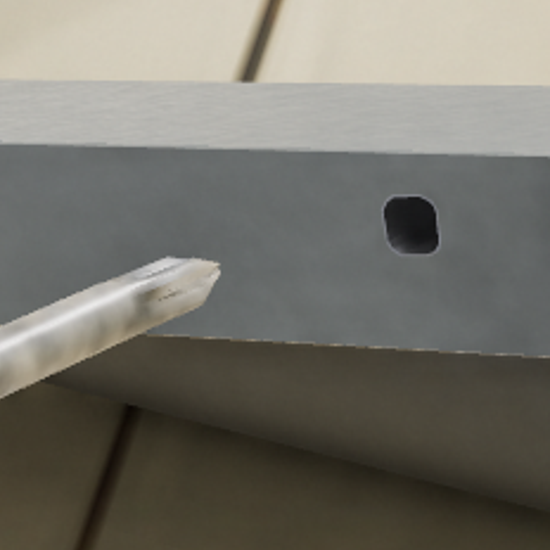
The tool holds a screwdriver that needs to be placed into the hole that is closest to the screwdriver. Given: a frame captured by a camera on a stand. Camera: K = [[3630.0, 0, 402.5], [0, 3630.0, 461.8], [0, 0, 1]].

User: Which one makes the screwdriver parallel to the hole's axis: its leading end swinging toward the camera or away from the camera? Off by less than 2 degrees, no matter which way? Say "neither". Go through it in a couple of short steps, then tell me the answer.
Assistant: If it were straight, the screwdriver would be seen about 38° from end-on
It's seen about 37° from end-on
Its rear end leans 38 - 37 = 1° toward the camera, so its leading end points away from the camera
Answer: neither

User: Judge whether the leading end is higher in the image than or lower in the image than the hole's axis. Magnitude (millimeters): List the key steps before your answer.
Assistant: Leading end at (214, 268), hole at (411, 225)
Gap along the axis ≈ 31.7 mm
Pushed straight in, it lands at (392, 184)
Its miss has a component of 45.7 px up in the image
Scale that way ≈ 10.05 px/mm
Offset = 45.7 / 10.05 = 4.5 mm
Answer: higher, 4.5 mm

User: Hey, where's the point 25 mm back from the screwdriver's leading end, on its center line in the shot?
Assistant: (55, 339)

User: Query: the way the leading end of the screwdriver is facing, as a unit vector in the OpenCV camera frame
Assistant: [0.51, -0.29, 0.81]

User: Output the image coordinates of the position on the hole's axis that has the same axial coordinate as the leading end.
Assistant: (236, 312)

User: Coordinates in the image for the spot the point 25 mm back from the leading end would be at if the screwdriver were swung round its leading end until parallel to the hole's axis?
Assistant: (54, 344)

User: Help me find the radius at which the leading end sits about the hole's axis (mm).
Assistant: 4.6 mm
